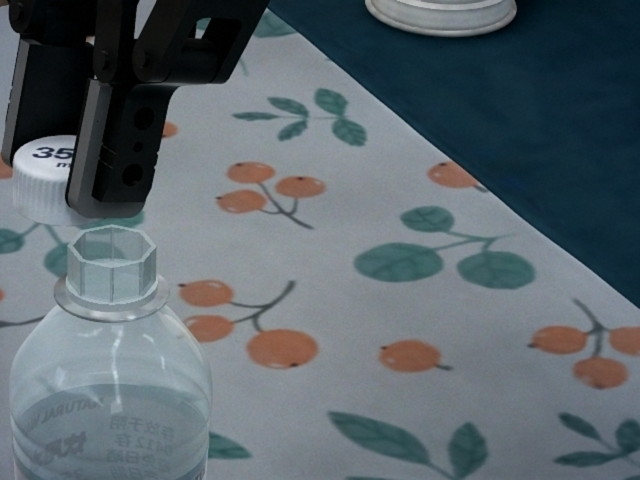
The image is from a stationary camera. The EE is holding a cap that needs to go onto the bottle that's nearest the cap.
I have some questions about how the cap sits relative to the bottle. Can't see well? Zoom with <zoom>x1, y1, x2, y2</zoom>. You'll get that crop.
<zoom>0, 100, 240, 340</zoom>
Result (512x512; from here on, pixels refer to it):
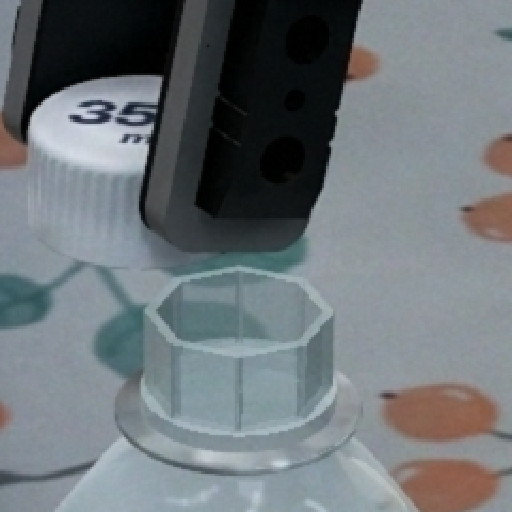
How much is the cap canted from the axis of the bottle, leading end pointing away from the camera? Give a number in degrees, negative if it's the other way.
-2
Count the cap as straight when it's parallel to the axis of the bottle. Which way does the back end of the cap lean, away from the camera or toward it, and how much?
Away from the camera, 2 degrees.
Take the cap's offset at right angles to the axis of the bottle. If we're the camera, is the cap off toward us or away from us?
away from us
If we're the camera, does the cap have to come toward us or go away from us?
toward us
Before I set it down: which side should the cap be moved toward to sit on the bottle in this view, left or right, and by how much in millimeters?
Right, 12.5 millimeters
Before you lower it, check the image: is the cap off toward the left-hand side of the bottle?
Yes
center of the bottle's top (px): [238, 311]
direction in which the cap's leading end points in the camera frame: [-0.04, 0.89, 0.45]
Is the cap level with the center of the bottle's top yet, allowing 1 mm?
no
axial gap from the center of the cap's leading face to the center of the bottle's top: 8.2 mm
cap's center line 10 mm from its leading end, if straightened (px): [142, 151]
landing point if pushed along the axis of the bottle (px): [142, 274]
